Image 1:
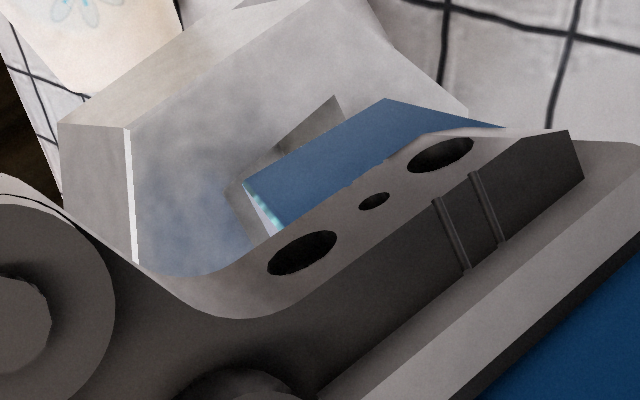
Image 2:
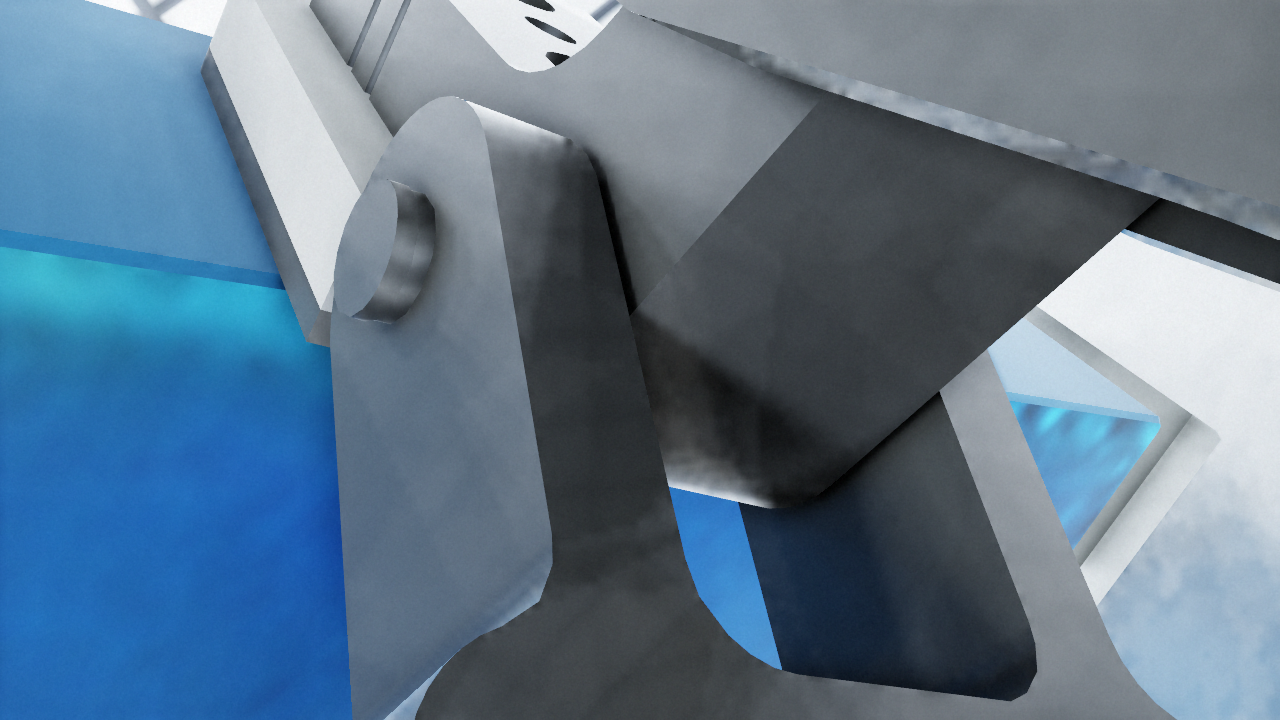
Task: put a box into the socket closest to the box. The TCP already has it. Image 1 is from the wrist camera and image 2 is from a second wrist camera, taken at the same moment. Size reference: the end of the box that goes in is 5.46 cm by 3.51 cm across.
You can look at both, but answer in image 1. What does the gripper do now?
Swing the box's tail end 11.8 deg up in the image and 19.5 deg away from the camera, pivoting on its leading end. Turn it 3.1 deg counterclockwise, as seen from its tail end. Then push it straight in.
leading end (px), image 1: (362, 243)
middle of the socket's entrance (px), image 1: (331, 236)
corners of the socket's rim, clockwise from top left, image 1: (217, 185), (334, 94), (420, 275), (328, 371)
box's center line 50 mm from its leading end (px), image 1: (465, 336)
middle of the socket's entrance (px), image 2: (970, 560)
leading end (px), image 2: (900, 529)
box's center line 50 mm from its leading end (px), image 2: (572, 529)
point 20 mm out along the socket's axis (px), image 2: (841, 504)
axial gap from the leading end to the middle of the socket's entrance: 11.0 mm
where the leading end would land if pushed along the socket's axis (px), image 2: (969, 559)
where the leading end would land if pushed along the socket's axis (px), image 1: (331, 235)

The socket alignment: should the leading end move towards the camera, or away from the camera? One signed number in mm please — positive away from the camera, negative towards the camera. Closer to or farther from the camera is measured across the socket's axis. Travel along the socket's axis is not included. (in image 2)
-0.2

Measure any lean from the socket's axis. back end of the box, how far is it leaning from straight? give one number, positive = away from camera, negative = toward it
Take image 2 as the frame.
-19.0°

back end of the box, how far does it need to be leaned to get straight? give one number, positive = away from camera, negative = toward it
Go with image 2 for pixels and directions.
+19.0°
